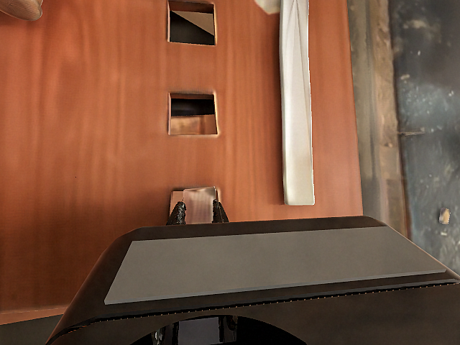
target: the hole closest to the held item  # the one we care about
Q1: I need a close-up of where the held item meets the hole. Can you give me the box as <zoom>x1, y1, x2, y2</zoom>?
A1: <zoom>150, 150, 250, 250</zoom>
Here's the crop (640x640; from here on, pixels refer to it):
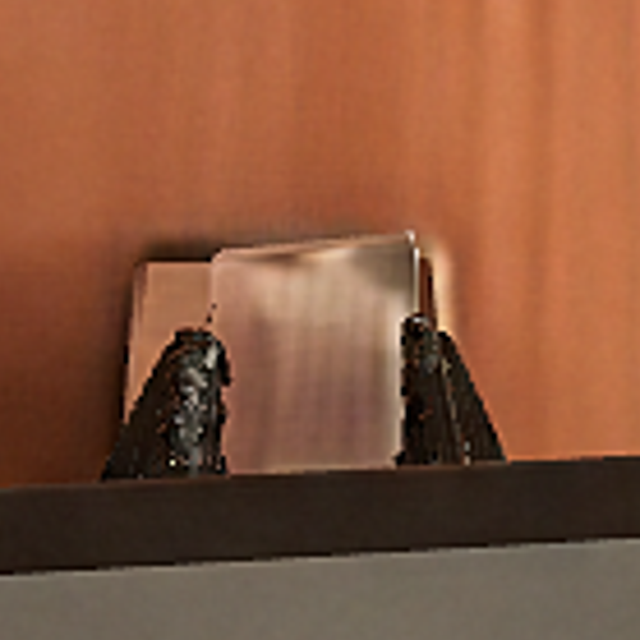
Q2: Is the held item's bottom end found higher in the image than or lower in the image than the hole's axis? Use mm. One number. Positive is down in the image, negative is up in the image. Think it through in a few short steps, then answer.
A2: Leading end at (312, 386), hole at (282, 396)
Gap along the axis ≈ 4.2 mm
Pushed straight in, it lands at (313, 382)
Its miss has a component of 13.4 px up in the image
Scale that way ≈ 9.11 px/mm
Offset = 13.4 / 9.11 = 1.5 mm
Answer: -1.5
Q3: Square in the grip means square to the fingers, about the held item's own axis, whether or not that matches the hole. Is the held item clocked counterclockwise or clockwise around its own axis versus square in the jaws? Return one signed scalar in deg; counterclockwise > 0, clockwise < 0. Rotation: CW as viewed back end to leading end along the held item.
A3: +1
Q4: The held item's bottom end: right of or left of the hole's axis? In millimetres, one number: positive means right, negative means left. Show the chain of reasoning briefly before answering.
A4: Leading end at (312, 386), hole at (282, 396)
Gap along the axis ≈ 4.2 mm
Pushed straight in, it lands at (313, 382)
Its miss has a component of 30.6 px right
Scale that way ≈ 9.13 px/mm
Offset = 30.6 / 9.13 = 3.4 mm
Answer: +3.4
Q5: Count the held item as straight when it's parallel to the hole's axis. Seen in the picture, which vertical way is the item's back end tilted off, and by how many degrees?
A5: Down, 10°
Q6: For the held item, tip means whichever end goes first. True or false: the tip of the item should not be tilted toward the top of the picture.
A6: True
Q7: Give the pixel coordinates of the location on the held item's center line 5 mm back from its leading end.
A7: (311, 401)
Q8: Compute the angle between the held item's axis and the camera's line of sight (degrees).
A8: 17 degrees
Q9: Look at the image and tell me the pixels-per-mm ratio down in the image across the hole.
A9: 9.1
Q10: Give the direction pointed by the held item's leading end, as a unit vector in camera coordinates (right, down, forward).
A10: [-0.13, -0.11, 0.99]
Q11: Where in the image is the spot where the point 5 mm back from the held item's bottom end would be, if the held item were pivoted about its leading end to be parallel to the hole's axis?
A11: (312, 392)
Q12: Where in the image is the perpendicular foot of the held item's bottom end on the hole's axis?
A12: (281, 401)
